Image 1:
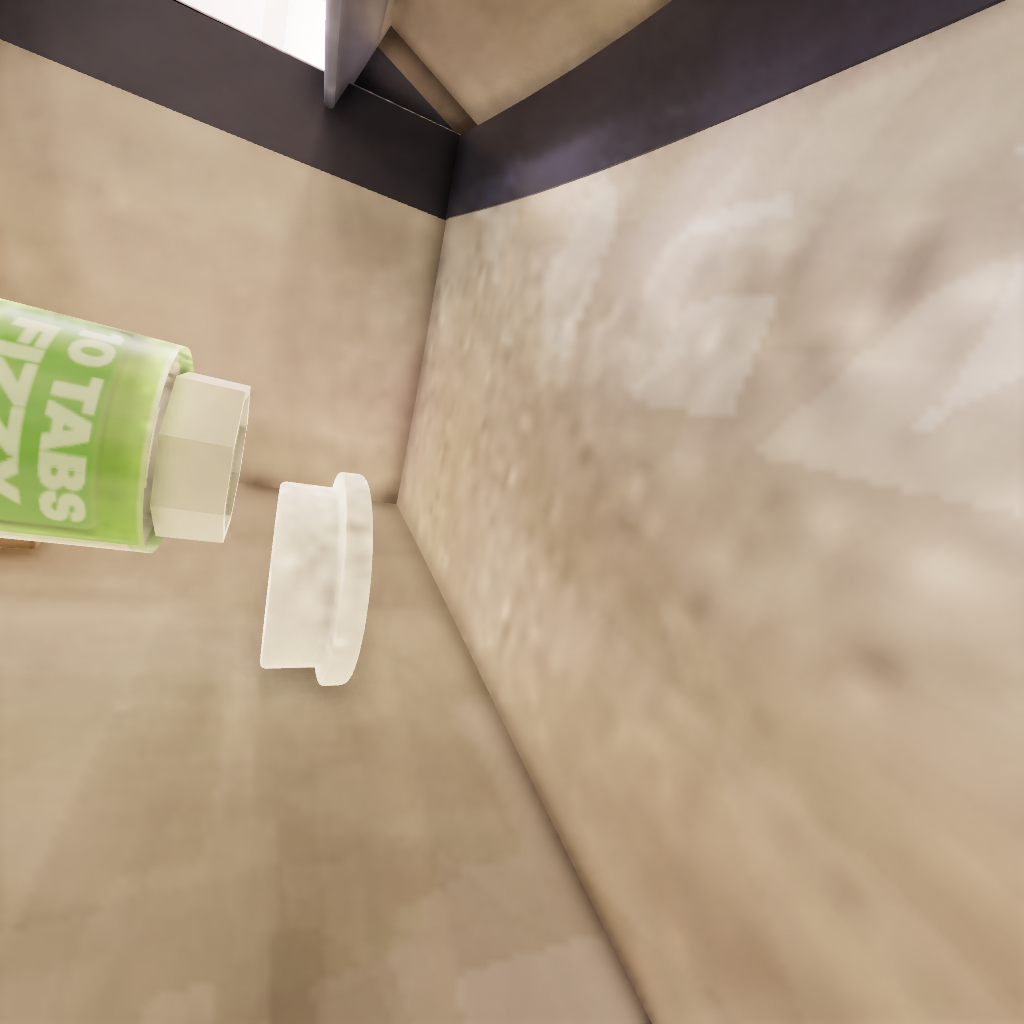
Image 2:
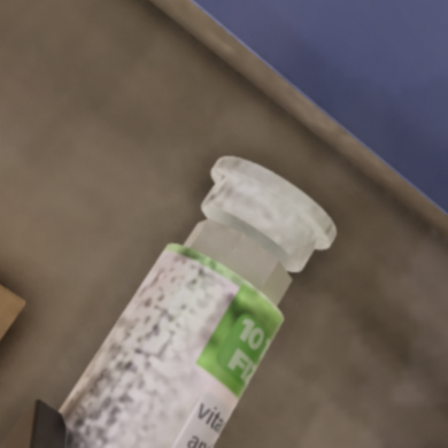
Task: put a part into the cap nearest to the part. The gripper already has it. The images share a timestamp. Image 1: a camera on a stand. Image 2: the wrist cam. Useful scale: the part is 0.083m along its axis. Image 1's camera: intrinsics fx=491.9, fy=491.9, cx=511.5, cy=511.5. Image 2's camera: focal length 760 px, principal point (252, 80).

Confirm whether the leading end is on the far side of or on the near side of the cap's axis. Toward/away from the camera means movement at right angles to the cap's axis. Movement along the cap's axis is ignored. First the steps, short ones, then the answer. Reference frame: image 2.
Image 2: leading end at (244, 250), cap at (250, 238)
Image 1: leading end at (237, 462), cap at (271, 572)
Let g be the gap along the axis, d the offset away from image 2's camera, and s the offset to the right in image 2
s ≈ 0.3 mm
In image 2 it looks 2.8 mm out along the axis: 0.98 g + 0.2 d = 2.8
In image 1 it looks -16.0 mm across the axis (down is positive): 0.98 d + 0.2 s = -16.0
Solving: g = 6.2 mm, d = -16.4 mm
Answer: Near side
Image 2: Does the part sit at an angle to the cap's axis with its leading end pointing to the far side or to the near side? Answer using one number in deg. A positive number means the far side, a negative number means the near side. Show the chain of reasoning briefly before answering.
If it were straight, the part would be seen about 80° from end-on
It's seen about 77° from end-on
Its rear end leans 80 - 77 = 3° to the near side, so its leading end points to the far side
Answer: 3
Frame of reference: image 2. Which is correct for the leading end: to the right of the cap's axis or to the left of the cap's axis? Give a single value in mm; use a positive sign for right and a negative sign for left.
0.3
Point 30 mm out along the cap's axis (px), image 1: (16, 563)
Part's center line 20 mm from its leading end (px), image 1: (64, 433)
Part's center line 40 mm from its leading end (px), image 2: (137, 423)
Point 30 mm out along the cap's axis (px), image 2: (179, 350)
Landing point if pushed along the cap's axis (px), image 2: (259, 226)
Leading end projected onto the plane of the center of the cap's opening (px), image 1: (282, 468)
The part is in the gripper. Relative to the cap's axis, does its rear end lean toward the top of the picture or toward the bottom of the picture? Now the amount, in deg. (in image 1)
Up, 3 degrees
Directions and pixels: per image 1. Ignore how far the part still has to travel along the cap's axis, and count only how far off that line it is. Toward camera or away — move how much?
2.1 mm away from the camera.
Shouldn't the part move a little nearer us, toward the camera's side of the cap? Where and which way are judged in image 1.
No
